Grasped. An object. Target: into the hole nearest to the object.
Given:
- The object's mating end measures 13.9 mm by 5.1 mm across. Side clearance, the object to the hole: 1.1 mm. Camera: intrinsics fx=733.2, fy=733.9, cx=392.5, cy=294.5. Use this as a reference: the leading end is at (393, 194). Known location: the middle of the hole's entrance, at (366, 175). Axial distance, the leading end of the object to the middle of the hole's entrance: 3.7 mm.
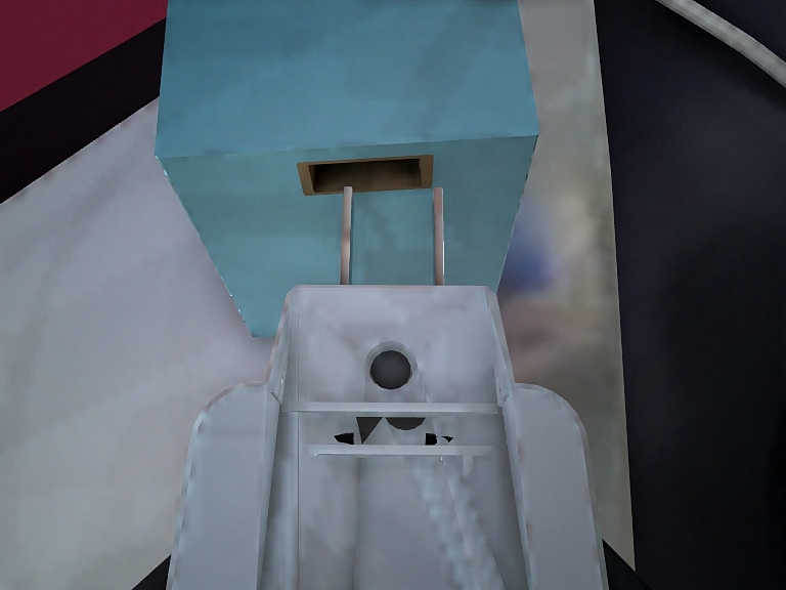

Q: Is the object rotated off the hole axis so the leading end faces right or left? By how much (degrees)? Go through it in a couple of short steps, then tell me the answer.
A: Leading end at (393, 194)
50 mm back along its center line: (389, 569)
If it were straight, that would be at (418, 567)
The difference has a component of 29.7 px left
At about 8.59 px/mm, that's 29.7 / 8.59 = 3.5 mm
Its tail end leans asin(3.5 / 50) = 4° that way, so its leading end points right
Answer: Right, 4°
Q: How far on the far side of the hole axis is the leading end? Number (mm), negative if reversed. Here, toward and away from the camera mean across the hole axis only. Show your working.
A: Leading end at (393, 194), hole at (366, 175)
Gap along the axis ≈ 3.7 mm
Pushed straight in, it lands at (391, 173)
Its miss has a component of 1.1 px toward the camera
Scale that way ≈ 3.88 px/mm
Offset = 1.1 / 3.88 = 0.3 mm
Answer: -0.3
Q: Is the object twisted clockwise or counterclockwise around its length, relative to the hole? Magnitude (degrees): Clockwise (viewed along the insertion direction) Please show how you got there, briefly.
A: Across its leading end, its midline runs from (344, 194) to (441, 195)
Matched to the hole, that would run from (344, 194) to (441, 194)
So it's rolled about 1° clockwise
Answer: Clockwise, 1°
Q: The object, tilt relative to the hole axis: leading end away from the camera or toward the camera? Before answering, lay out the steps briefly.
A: If it were straight, the object would be seen about 58° from end-on
It's seen about 61° from end-on
Its tail end leans 61 - 58 = 3° away from the camera, so its leading end points toward the camera
Answer: Toward
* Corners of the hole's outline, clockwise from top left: (307, 164), (422, 157), (421, 186), (314, 192)
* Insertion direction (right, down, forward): [-0.06, -0.91, 0.41]
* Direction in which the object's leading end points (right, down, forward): [0.01, -0.93, 0.36]
